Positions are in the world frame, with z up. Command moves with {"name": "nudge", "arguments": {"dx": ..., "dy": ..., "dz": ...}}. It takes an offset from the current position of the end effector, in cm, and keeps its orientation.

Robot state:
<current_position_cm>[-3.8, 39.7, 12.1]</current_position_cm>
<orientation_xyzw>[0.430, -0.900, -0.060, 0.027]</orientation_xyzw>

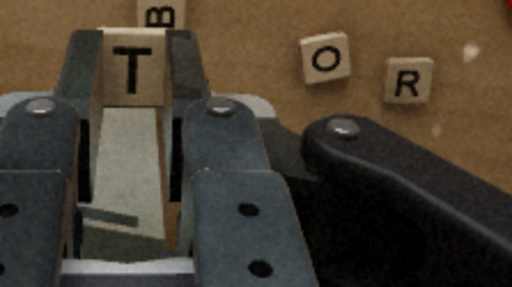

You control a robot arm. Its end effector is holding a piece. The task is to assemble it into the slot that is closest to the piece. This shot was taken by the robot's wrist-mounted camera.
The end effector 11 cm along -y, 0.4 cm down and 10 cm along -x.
{"name": "nudge", "arguments": {"dx": -10.0, "dy": -11.0, "dz": -0.4}}
